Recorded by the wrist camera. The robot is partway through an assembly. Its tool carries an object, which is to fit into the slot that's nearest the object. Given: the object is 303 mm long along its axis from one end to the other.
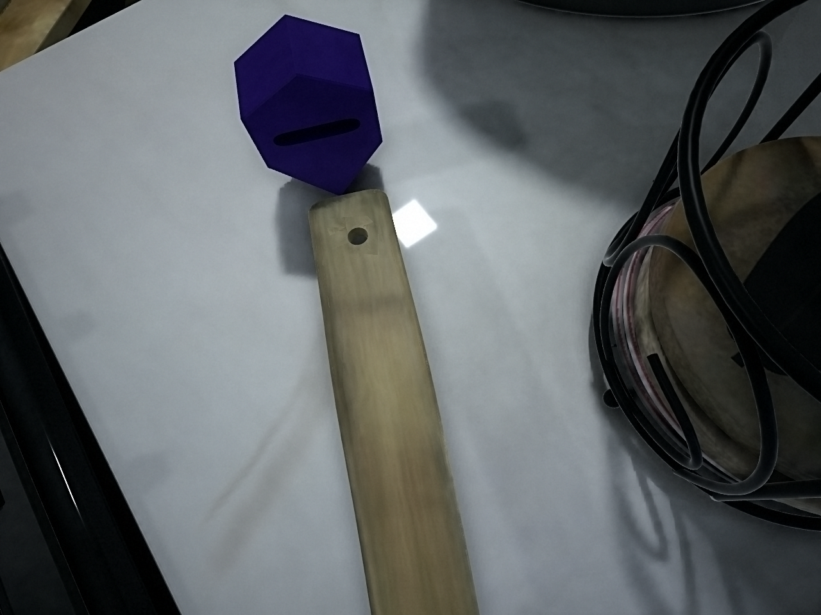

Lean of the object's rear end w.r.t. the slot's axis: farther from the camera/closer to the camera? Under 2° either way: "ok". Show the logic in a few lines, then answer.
Leading end at x=346, y=198
50 mm back along its center line: x=373, y=333
If it were straight, that would be at x=375, y=340
The difference has a component of 6.3 px closer to the camera
At about 1.07 px/mm, that's 6.3 / 1.07 = 5.9 mm
Its rear end leans asin(5.9 / 50) = 7° that way, so its leading end points farther from the camera
Answer: closer
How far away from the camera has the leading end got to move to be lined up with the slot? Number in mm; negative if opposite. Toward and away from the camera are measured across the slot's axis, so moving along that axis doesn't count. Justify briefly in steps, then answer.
Leading end at x=346, y=198, slot at x=317, y=132
Gap along the axis ≈ 16.4 mm
Pushed straight in, it lands at x=338, y=158
Its miss has a component of 29.2 px farther from the camera
Scale that way ≈ 2.1 px/mm
Offset = 29.2 / 2.1 = 13.9 mm
Answer: -13.9
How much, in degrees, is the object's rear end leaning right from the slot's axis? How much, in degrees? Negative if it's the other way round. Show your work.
Leading end at x=346, y=198
50 mm back along its center line: x=373, y=333
If it were straight, that would be at x=375, y=340
The difference has a component of 1.6 px left
At about 3.49 px/mm, that's 1.6 / 3.49 = 0.5 mm
Its rear end leans asin(0.5 / 50) = 1° that way, so its leading end points right
Answer: -1
